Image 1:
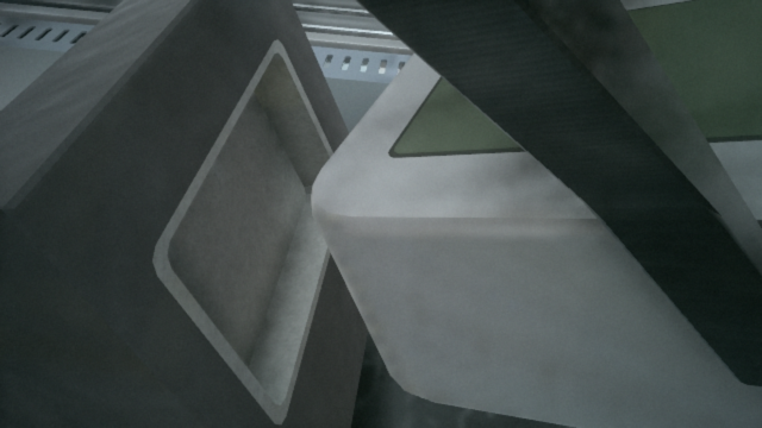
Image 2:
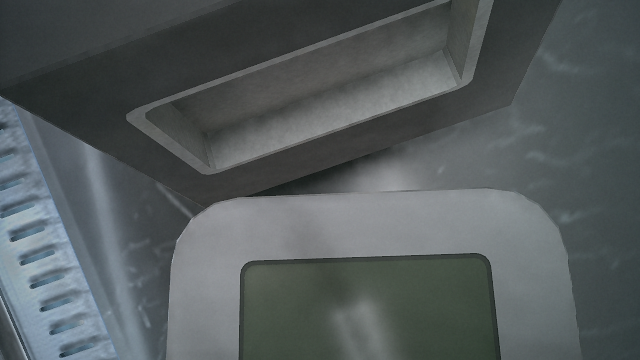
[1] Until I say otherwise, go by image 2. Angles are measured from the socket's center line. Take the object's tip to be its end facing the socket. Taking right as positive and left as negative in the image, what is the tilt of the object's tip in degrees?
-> 16°
